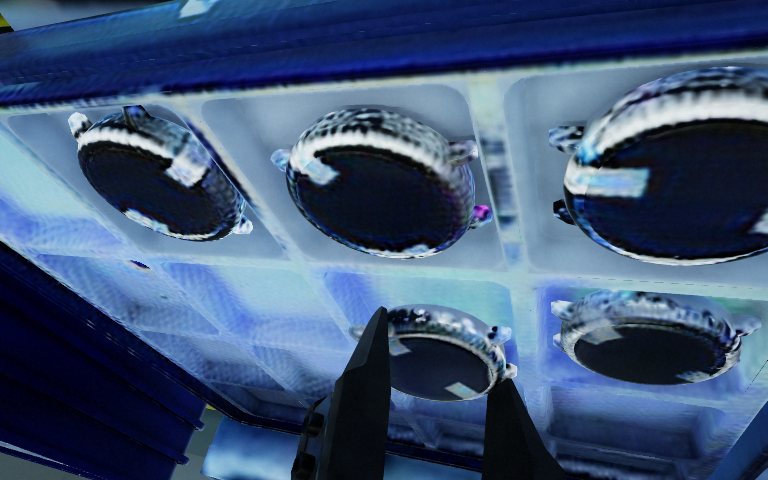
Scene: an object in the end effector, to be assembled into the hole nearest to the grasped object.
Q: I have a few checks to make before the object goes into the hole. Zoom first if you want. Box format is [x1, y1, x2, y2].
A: [240, 130, 590, 480]
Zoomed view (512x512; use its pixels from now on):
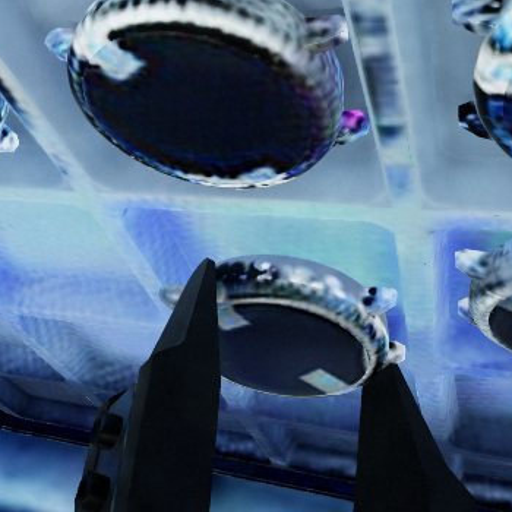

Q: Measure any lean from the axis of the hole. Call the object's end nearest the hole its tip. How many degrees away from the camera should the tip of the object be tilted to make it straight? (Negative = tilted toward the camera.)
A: -8°

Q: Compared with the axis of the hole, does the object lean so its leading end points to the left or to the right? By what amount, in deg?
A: left, 3 degrees

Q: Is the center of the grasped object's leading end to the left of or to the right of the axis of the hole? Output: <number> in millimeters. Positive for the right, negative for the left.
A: +3.5

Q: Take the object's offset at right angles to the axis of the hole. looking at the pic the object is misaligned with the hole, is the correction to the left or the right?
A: to the left

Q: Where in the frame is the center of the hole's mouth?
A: (272, 288)

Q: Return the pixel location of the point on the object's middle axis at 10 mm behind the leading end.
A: (279, 345)

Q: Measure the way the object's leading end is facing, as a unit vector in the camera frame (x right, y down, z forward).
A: [0.18, -0.72, 0.67]

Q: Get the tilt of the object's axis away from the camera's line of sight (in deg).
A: 58 degrees

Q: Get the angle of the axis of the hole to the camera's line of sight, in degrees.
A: 65 degrees

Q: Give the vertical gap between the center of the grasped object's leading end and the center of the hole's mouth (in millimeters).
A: 3.7 mm

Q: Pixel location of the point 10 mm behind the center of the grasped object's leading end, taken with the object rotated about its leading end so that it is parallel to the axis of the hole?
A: (275, 347)

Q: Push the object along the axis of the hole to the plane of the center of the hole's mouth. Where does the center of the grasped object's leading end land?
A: (287, 290)
